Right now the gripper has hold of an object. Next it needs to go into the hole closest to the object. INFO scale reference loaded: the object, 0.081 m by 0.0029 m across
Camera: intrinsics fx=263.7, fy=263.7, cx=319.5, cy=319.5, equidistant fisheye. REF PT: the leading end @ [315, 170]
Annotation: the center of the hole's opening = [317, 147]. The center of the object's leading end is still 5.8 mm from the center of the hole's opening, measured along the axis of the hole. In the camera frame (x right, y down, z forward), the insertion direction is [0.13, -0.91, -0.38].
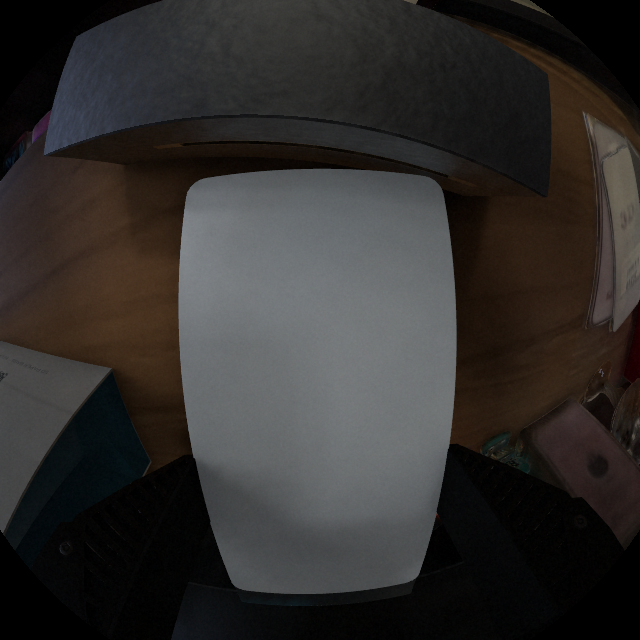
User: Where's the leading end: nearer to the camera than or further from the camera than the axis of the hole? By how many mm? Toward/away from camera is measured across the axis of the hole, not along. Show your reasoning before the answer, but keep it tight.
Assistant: Leading end at [315, 170], hole at [317, 147]
Gap along the axis ≈ 5.8 mm
Pushed straight in, it lands at [318, 153]
Its miss has a component of 5.8 px further from the camera
Scale that way ≈ 0.78 px/mm
Offset = 5.8 / 0.78 = 7.4 mm
Answer: Further, 7.4 mm
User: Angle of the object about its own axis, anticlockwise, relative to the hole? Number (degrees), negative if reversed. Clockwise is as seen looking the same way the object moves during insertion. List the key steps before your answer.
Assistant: Across its leading end, its midline runs from [198, 181] to [431, 178]
Matched to the hole, that would run from [197, 179] to [429, 180]
So it's rolled about 2° anticlockwise
Answer: 2
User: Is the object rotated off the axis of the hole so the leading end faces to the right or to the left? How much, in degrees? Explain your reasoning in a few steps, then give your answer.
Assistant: Leading end at [315, 170]
50 mm back along its center line: [319, 338]
If it were straight, that would be at [297, 322]
The difference has a component of 20.8 px to the right
At about 3.28 px/mm, that's 20.8 / 3.28 = 6.3 mm
Its tail end leans asin(6.3 / 50) = 7° that way, so its leading end points to the left
Answer: Left, 7°
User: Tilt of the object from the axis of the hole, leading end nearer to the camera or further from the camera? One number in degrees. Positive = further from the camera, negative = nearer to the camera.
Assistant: 23
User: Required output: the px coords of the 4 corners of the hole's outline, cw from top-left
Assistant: [178, 143], [453, 177], [448, 178], [183, 146]
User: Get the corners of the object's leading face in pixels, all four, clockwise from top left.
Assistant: [196, 178], [432, 176], [429, 180], [199, 183]
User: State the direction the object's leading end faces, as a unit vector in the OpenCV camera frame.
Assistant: [-0.03, -1.00, 0.00]
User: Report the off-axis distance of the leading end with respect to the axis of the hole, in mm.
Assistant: 7.4 mm
